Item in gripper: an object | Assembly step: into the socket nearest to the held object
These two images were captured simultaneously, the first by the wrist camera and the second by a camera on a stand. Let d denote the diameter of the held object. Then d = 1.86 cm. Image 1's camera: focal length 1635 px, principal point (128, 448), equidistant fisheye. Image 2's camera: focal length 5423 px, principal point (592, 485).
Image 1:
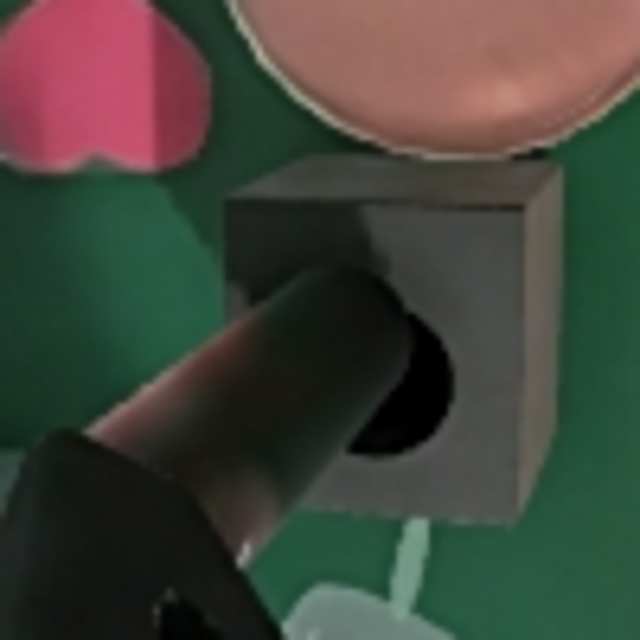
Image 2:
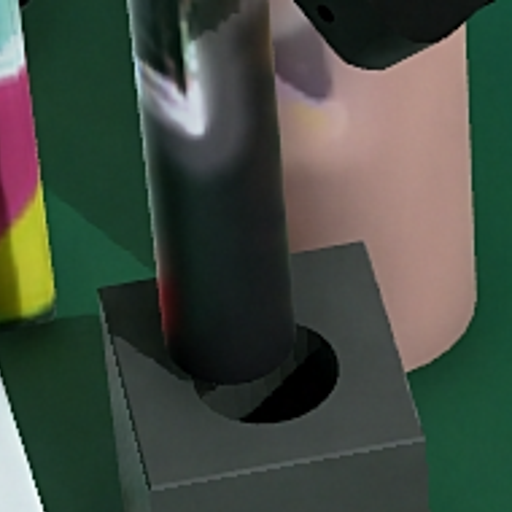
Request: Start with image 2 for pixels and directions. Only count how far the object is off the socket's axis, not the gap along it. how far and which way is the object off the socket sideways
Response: 4.5 mm left
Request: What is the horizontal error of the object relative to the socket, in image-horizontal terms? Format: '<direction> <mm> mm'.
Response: left 4.5 mm
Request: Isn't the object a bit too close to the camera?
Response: No
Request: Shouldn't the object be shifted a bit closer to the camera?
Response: Yes
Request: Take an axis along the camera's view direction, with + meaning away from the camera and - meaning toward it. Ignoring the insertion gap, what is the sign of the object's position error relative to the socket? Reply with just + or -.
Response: +
